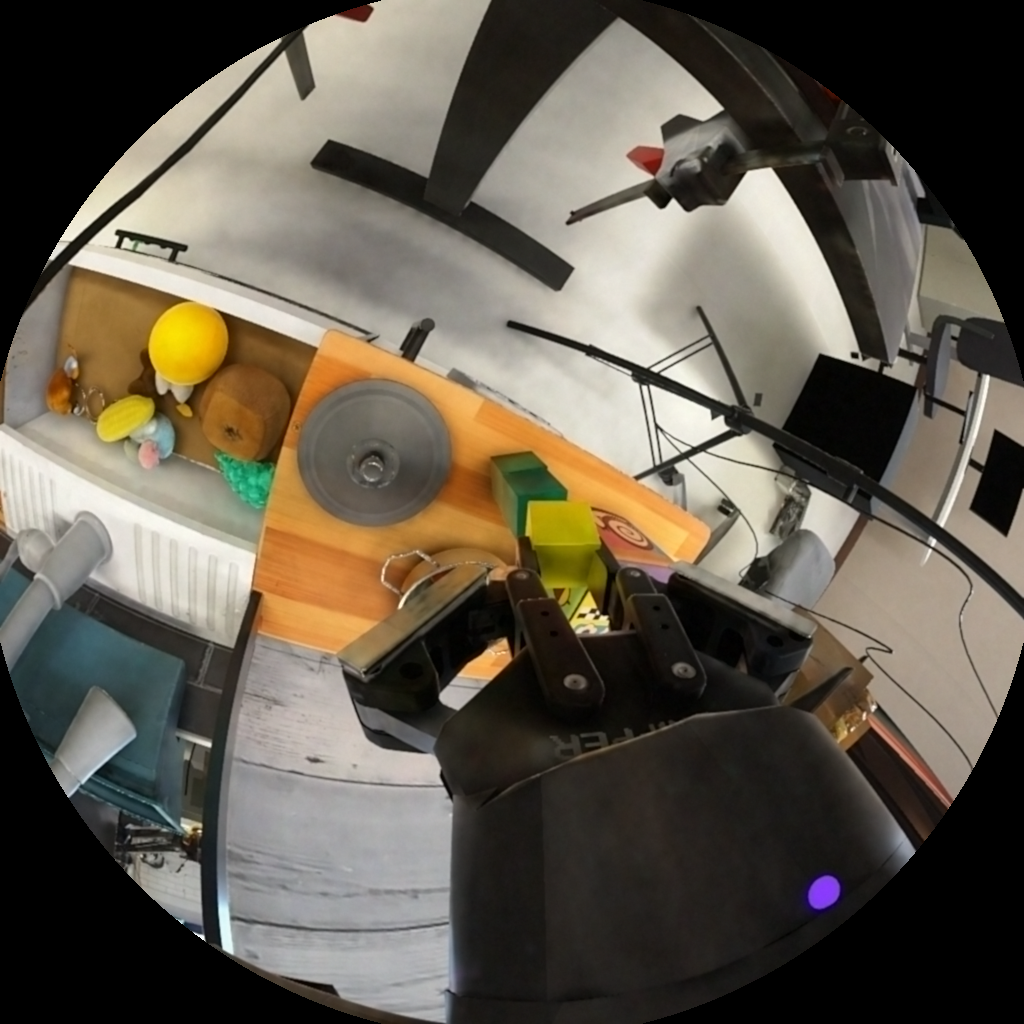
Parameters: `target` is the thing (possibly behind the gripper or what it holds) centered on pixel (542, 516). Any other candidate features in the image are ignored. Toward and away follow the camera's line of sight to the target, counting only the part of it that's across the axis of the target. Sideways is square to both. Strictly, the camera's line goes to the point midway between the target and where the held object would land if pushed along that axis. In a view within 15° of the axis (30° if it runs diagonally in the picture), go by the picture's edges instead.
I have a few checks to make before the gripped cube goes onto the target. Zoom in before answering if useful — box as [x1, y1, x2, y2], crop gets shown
[440, 440, 630, 630]
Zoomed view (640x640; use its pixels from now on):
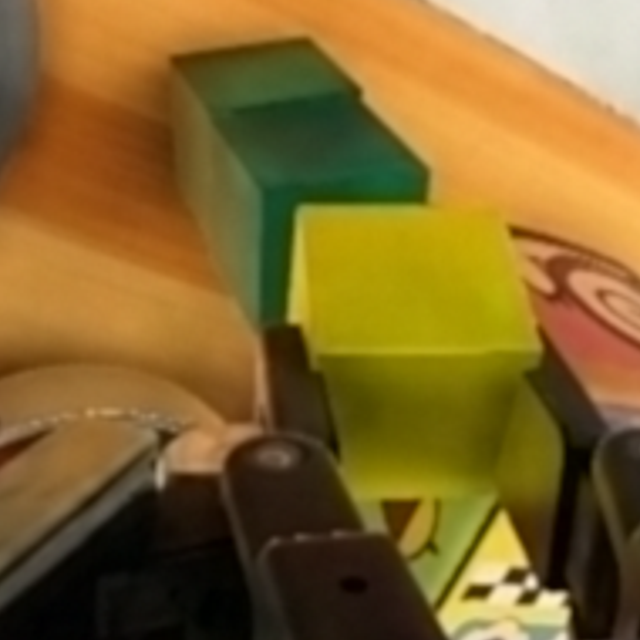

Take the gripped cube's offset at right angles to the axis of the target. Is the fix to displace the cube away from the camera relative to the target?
Yes

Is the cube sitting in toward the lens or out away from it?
in

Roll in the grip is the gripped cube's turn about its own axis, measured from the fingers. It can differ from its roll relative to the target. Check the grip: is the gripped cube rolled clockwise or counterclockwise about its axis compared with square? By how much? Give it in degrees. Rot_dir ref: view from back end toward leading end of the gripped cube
1° clockwise

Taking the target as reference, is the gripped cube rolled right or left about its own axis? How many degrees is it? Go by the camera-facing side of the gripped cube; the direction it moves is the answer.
0°

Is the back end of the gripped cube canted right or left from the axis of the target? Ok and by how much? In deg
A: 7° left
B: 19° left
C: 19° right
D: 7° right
B

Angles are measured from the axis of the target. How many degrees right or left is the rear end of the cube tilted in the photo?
19° left.

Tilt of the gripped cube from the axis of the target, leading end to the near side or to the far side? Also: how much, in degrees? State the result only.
1° to the near side
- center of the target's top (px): (345,257)
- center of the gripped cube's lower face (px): (389,283)
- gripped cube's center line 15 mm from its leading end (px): (402,357)
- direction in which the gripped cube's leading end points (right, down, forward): [-0.03, -0.66, 0.75]
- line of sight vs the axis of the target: 38°
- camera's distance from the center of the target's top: 20.1 cm
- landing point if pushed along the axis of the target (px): (339,220)
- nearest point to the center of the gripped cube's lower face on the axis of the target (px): (393,322)
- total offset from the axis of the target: 7.3 mm
